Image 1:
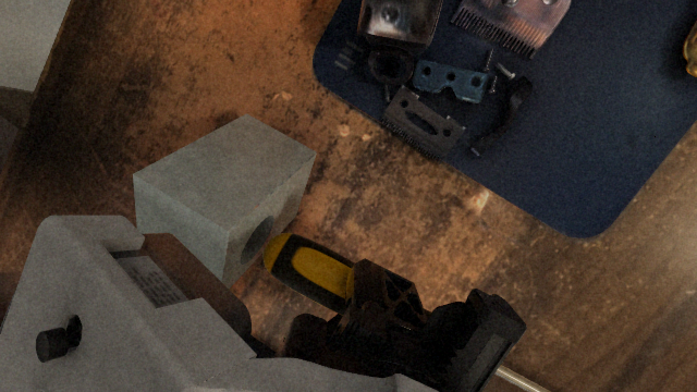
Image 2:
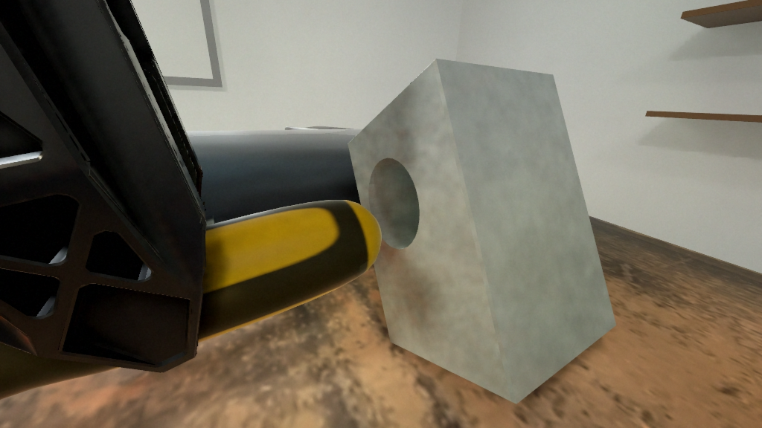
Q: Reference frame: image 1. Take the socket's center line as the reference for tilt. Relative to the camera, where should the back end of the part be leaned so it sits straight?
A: Toward the camera
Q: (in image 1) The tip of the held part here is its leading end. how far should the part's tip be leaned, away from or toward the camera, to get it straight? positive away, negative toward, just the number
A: +4.3°
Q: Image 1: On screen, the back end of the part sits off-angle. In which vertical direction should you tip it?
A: Down
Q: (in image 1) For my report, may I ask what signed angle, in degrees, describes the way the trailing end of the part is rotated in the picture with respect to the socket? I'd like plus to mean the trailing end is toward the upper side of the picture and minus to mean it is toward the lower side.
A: +2.3°
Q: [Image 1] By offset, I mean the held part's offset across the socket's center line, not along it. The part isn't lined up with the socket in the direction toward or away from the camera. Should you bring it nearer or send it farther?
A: Nearer
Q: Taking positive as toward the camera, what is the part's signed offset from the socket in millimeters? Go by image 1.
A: -9.8 mm
